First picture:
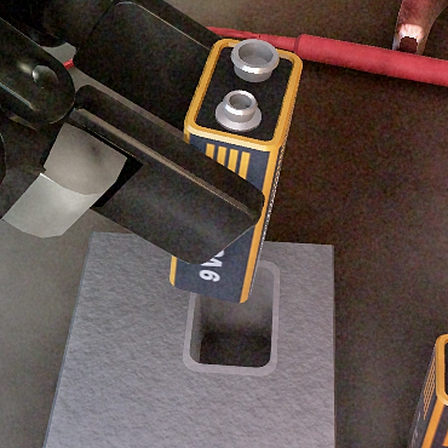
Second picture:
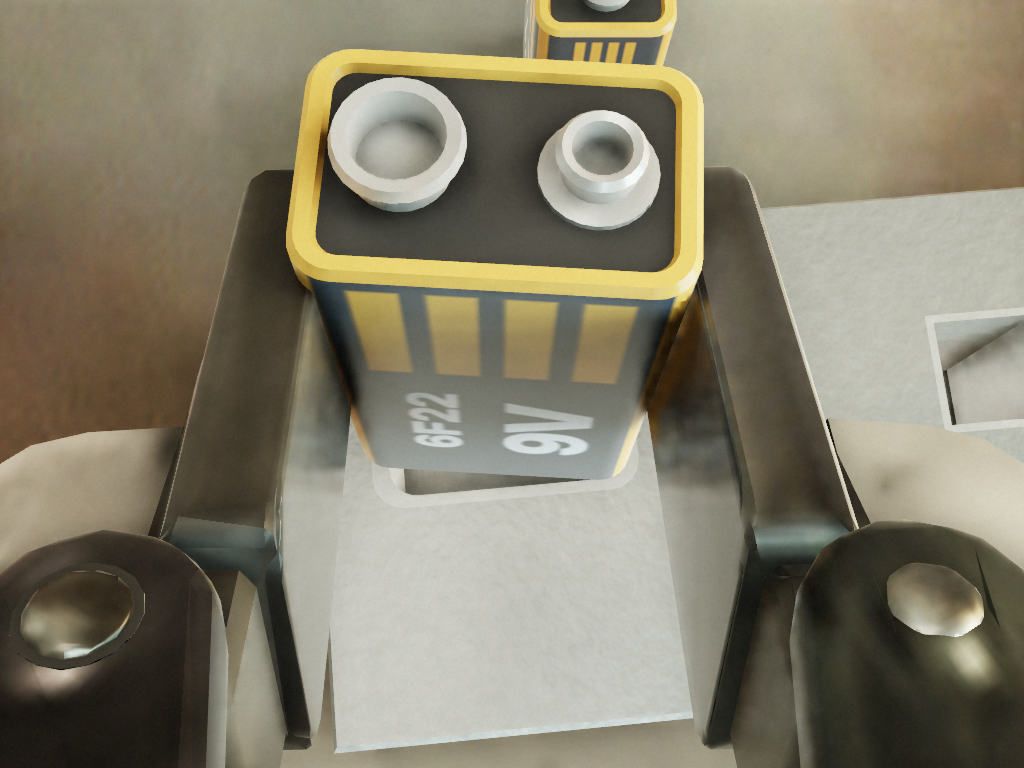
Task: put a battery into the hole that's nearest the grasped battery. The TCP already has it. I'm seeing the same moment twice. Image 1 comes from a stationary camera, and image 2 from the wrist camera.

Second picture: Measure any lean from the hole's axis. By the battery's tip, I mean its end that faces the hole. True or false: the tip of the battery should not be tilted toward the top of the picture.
False

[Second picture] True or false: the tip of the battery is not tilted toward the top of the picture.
True

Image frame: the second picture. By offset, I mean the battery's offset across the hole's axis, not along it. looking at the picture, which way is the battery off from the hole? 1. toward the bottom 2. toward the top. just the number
1

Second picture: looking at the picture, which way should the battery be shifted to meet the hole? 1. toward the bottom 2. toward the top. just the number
2

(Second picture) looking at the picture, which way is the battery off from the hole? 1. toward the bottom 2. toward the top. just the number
1

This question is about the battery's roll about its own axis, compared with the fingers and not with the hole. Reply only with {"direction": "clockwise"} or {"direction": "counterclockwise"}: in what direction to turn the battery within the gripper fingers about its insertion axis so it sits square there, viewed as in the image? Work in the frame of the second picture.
{"direction": "counterclockwise"}

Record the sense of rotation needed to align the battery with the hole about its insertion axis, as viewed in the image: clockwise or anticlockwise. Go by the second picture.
anticlockwise

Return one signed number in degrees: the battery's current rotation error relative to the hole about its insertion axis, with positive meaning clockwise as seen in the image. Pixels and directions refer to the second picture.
9

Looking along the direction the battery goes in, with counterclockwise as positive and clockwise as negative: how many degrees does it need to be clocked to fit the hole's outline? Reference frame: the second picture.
9°
